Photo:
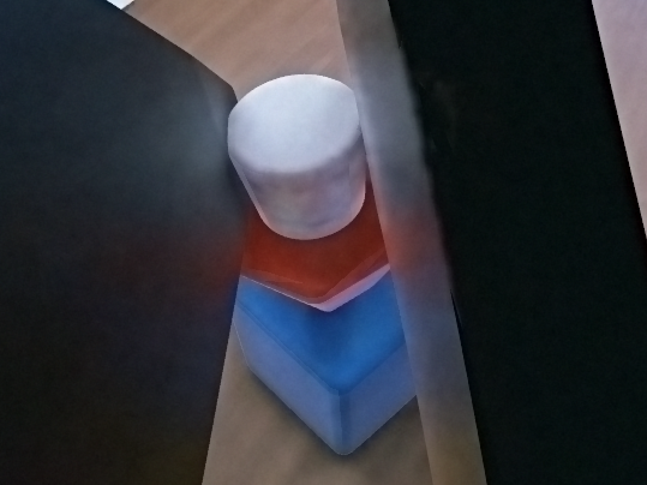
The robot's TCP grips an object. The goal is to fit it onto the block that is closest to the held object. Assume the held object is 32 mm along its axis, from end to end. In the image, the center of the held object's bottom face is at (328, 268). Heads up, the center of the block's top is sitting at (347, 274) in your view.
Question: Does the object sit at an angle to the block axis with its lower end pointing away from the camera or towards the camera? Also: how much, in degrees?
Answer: 0°

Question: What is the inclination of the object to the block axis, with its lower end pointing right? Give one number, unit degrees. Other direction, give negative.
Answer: 4

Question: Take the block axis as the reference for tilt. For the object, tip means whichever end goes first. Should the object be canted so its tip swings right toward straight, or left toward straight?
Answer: Left

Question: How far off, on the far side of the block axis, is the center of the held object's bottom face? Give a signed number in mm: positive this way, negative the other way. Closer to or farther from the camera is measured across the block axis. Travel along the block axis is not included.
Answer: -1.4

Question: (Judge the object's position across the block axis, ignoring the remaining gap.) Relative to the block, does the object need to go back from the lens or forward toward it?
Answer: Back from the lens, 1.4 mm.

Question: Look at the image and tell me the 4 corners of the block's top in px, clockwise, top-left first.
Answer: (216, 279), (351, 176), (478, 265), (339, 396)

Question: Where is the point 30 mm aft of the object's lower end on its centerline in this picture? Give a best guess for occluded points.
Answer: (295, 131)

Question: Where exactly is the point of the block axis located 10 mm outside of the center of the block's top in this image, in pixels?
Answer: (345, 237)

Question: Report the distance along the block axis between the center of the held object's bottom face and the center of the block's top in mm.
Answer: 4.2 mm

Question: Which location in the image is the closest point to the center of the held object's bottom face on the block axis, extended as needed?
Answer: (346, 259)

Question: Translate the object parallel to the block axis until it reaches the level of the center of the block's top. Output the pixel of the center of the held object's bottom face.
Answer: (329, 283)
